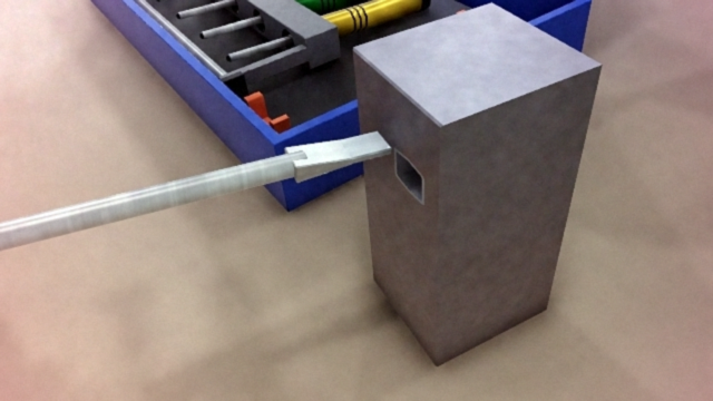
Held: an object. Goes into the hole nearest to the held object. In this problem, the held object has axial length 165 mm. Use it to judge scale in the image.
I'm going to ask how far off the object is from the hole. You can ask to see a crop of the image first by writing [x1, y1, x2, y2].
[270, 60, 460, 250]
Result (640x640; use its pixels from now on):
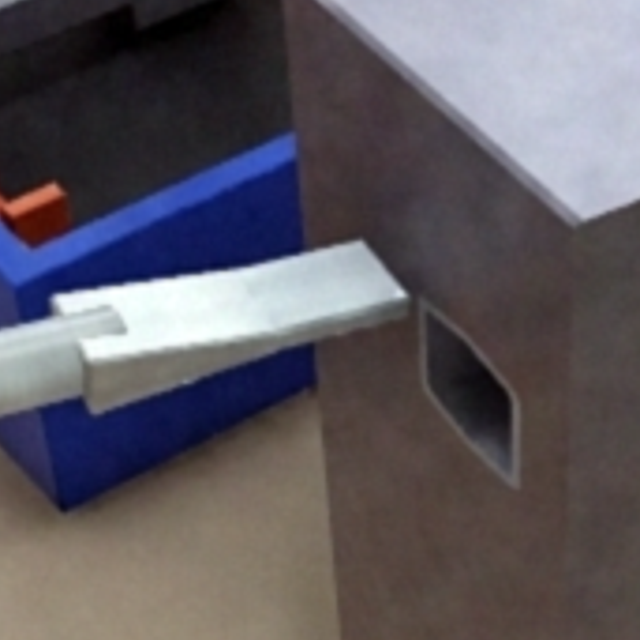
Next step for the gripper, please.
Tilt the object's tail end 6.4 degrees toward the bottom of the picture, pivoting on its leading end. Move the object 10 mm toward the bottom of the picture and 5 mm nearer to the camera. Then slide it straight in.
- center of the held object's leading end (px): (388, 277)
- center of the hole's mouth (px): (467, 392)
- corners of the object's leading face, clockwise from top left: (363, 236), (414, 297), (412, 319), (363, 257)
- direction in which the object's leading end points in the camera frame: [0.92, -0.25, 0.31]
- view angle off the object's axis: 68.0 degrees
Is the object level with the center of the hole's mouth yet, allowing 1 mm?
yes
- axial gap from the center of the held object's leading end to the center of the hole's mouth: 1 mm
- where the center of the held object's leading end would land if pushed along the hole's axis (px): (395, 274)
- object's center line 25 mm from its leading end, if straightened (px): (94, 389)
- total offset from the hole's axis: 12 mm
